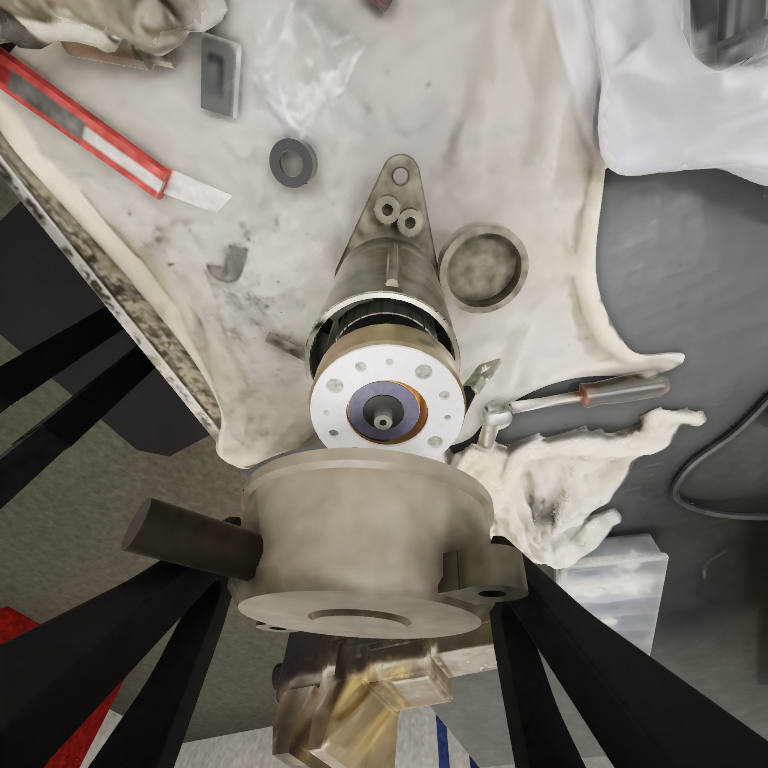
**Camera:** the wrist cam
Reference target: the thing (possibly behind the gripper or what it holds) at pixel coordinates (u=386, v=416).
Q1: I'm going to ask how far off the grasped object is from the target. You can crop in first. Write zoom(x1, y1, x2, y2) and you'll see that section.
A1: zoom(110, 300, 520, 710)
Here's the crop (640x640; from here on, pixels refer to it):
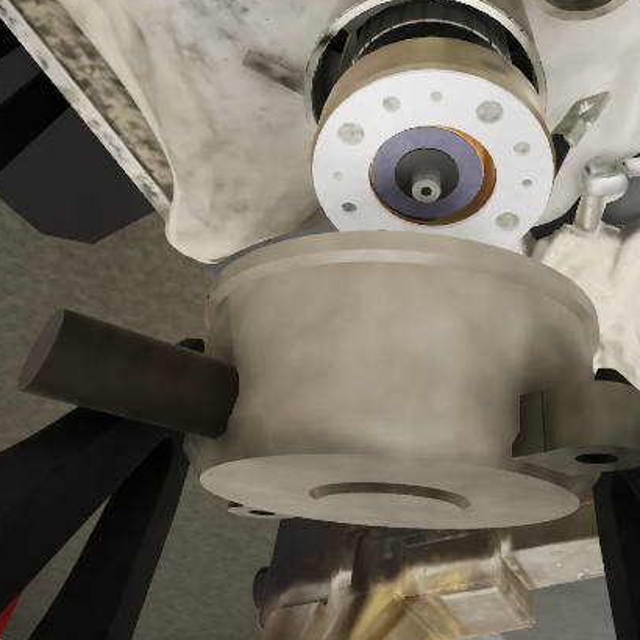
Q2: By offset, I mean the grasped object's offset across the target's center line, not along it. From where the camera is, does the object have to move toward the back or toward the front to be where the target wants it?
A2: front
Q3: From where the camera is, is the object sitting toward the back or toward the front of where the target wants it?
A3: back
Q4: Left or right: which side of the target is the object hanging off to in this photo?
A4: left
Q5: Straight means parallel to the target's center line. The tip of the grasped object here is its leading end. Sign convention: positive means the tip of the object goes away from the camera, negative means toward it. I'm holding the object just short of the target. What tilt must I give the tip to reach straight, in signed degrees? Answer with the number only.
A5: 18.3
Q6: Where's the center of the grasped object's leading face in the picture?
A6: (402, 328)
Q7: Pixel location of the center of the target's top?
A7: (432, 181)
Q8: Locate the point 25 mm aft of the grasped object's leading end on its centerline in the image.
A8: (391, 484)
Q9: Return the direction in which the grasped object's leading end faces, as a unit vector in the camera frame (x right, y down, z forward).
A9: [0.05, -0.77, 0.64]
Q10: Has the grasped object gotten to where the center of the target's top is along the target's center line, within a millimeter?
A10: no
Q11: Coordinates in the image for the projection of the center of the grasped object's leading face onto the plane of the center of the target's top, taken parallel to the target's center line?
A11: (412, 217)
